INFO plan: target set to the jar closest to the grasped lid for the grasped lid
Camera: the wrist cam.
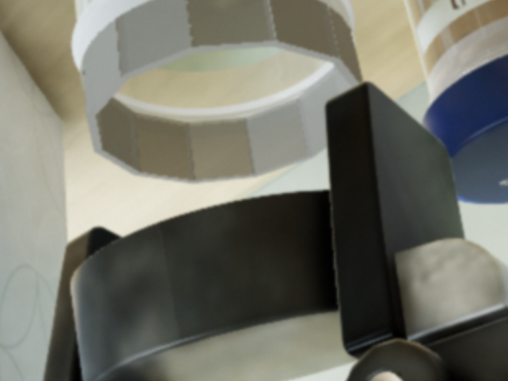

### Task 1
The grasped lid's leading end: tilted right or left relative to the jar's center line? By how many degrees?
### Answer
left, 3.0°

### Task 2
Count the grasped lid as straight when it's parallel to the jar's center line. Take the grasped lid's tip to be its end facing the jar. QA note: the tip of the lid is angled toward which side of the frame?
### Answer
Left

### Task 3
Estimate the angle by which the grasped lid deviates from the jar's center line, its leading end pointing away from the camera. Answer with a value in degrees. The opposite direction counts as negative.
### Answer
-3.4

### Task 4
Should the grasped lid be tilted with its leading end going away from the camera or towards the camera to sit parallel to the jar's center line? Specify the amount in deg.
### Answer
away, 3.4°
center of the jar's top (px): (228, 121)
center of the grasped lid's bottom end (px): (246, 257)
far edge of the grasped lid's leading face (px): (252, 299)
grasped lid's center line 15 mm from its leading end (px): (266, 357)
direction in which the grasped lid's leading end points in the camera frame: [-0.22, -0.89, 0.40]
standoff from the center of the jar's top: 23.5 mm
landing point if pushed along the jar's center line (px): (227, 122)
